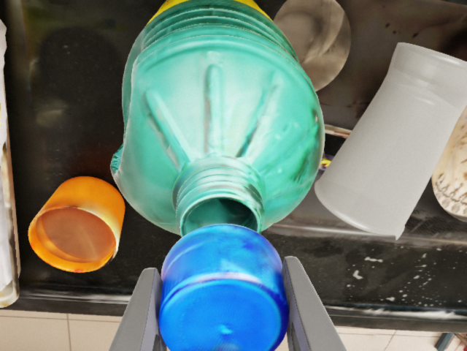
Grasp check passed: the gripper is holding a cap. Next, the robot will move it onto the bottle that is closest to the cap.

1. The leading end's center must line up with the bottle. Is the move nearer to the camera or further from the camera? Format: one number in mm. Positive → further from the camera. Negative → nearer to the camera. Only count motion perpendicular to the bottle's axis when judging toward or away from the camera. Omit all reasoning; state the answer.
-1.9
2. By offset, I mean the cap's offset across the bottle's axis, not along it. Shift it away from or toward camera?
Toward
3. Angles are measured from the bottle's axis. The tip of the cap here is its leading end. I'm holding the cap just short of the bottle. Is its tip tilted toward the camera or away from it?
Away from the camera.
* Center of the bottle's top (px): (221, 229)
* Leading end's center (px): (222, 273)
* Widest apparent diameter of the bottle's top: 82 px
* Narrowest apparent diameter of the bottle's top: 64 px
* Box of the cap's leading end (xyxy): [162, 222, 281, 317]
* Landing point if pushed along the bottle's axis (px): (220, 234)
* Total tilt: 7°
